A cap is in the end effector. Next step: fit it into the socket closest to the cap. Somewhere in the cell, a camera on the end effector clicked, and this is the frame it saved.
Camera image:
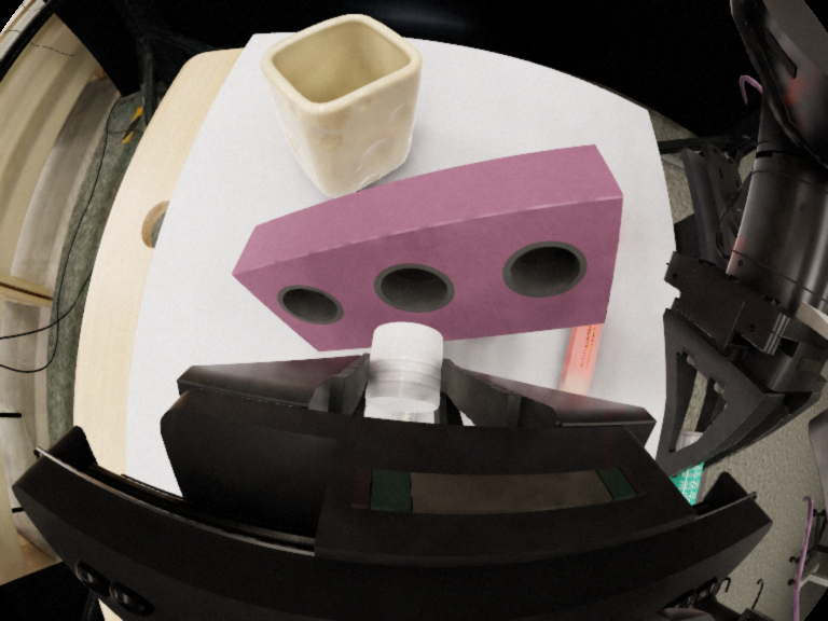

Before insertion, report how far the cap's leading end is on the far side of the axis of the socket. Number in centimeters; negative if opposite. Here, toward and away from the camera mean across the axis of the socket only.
0.1

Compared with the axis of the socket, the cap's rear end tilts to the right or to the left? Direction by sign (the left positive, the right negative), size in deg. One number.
-1
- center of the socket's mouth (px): [414, 290]
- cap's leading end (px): [408, 336]
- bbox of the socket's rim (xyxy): [380, 268, 447, 309]
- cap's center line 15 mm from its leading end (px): [404, 376]
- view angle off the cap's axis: 67°
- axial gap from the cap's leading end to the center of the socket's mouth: 2.0 cm
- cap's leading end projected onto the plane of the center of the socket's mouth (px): [413, 291]
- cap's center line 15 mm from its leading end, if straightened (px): [403, 375]
